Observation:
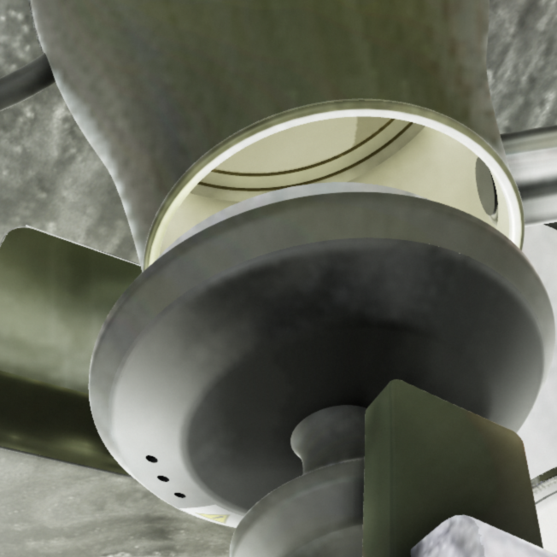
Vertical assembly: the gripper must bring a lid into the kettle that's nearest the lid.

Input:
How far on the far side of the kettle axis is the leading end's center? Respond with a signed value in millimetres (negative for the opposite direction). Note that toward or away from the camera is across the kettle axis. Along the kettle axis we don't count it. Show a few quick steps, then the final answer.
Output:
Leading end at [314, 334], kettle at [337, 272]
Gap along the axis ≈ 24.2 mm
Pushed straight in, it lands at [295, 249]
Its miss has a component of 32.6 px nearer to the camera
Scale that way ≈ 3.55 px/mm
Offset = 32.6 / 3.55 = 9.2 mm
Answer: -9.2

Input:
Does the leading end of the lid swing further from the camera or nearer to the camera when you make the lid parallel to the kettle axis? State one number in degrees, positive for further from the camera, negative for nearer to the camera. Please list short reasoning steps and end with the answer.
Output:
If it were straight, the lid would be seen about 47° from end-on
It's seen about 47° from end-on
Its tail end leans 47 - 47 = 0°
Answer: 0
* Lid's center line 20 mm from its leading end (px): [334, 421]
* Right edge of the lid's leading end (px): [500, 289]
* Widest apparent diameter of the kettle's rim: 363 px
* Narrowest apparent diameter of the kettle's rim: 263 px
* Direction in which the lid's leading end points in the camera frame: [-0.12, -0.63, 0.77]
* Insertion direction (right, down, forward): [-0.13, -0.63, 0.76]
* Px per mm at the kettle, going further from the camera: 3.4
